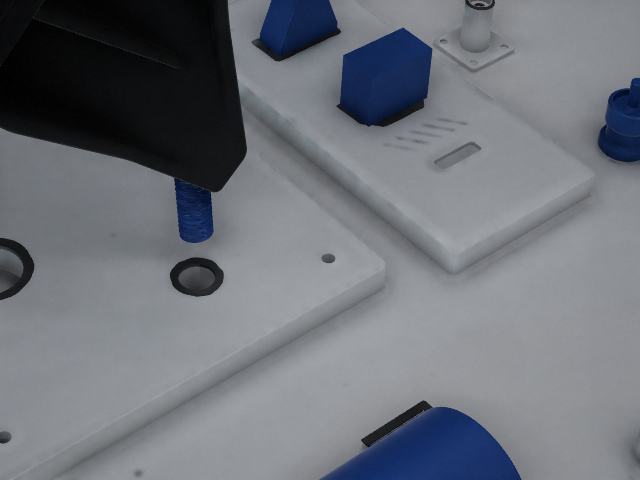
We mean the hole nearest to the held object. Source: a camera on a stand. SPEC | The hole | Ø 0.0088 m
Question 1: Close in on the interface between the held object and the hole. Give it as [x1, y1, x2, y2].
[90, 140, 270, 320]
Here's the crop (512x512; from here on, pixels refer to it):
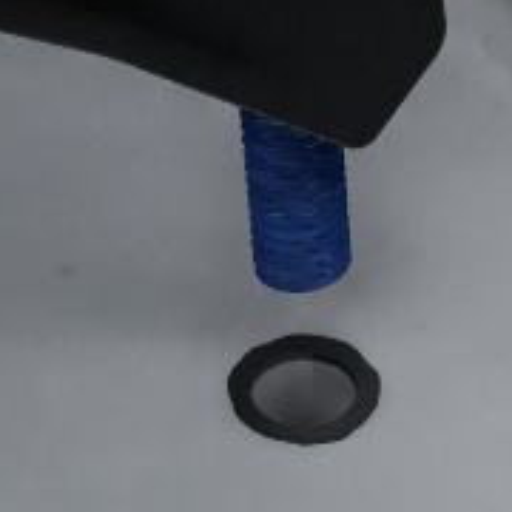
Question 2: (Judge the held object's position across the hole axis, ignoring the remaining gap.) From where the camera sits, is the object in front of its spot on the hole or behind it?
behind
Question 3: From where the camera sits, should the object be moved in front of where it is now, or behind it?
in front
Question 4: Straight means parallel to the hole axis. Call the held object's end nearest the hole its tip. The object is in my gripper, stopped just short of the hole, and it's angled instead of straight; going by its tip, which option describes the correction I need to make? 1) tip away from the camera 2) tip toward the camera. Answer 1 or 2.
1
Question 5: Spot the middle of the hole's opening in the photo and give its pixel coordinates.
(303, 388)
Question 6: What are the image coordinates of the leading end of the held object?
(302, 264)
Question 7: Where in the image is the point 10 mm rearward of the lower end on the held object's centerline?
(295, 164)
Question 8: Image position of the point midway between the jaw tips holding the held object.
(370, 36)
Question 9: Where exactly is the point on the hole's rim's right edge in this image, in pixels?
(357, 388)
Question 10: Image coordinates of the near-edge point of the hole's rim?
(304, 426)
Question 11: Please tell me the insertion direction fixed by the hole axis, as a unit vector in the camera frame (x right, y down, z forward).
[-0.04, 0.73, 0.69]
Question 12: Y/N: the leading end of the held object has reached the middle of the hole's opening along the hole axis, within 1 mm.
no
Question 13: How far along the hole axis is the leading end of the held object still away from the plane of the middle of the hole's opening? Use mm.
10 mm
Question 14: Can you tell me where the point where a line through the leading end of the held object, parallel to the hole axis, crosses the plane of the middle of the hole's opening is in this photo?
(303, 350)
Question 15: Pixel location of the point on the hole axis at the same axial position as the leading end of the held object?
(302, 302)
